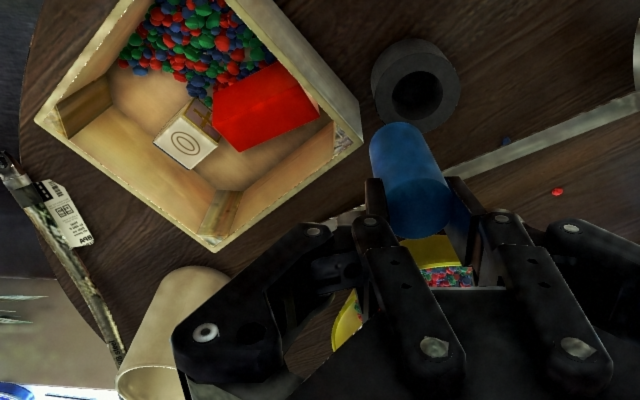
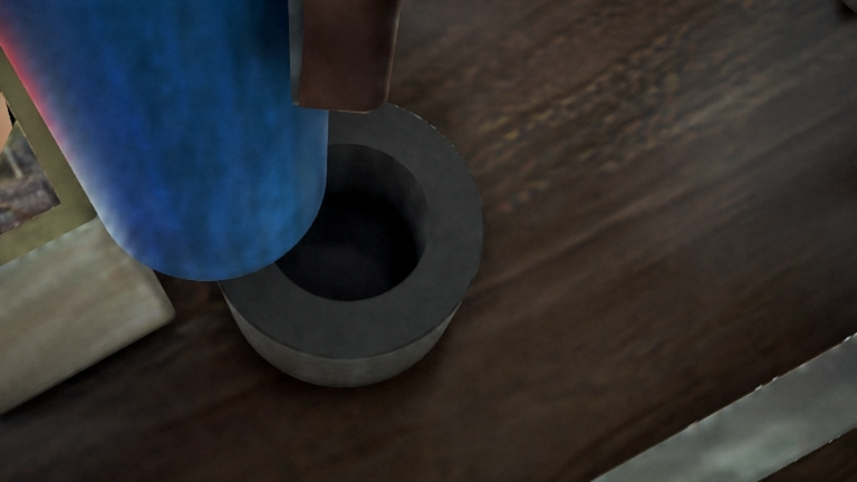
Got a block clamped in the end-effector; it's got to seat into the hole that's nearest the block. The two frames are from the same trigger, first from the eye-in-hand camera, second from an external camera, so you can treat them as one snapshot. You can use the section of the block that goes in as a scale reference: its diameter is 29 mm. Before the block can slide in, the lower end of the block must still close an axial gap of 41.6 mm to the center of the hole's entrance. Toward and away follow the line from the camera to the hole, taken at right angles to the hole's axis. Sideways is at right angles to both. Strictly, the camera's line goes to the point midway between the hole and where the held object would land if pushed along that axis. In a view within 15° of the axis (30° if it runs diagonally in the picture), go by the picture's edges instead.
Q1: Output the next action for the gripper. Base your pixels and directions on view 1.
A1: Swing the block's rear end 3° away from the camera, pivoting on its leading end. Move the block 19.6 mm right and 4.4 mm towards the camera. Then slide it straight in.
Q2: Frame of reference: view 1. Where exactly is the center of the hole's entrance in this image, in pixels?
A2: [417, 96]
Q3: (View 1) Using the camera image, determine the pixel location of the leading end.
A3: [396, 147]
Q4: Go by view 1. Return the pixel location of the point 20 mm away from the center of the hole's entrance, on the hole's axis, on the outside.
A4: [423, 109]
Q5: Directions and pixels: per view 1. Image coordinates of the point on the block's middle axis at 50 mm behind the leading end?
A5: [413, 197]
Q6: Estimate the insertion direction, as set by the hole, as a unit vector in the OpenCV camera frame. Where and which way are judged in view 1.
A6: [0.04, -0.58, 0.81]
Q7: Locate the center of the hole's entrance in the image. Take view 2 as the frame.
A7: [347, 219]
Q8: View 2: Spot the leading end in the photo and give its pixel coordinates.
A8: [212, 176]
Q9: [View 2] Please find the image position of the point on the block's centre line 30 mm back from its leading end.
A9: [178, 37]
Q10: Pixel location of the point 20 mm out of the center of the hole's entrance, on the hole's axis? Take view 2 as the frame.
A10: [349, 177]
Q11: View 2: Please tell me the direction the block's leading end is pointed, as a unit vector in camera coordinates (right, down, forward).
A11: [-0.12, 0.37, 0.92]
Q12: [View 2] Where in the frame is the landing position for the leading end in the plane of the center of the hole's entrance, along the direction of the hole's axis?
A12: [243, 267]
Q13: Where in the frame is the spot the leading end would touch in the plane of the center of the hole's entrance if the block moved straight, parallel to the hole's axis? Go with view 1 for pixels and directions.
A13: [388, 115]
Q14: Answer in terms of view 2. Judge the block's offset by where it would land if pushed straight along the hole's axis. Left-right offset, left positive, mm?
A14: 19.0 mm
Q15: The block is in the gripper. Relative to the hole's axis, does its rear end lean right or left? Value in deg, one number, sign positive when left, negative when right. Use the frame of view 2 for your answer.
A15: -1
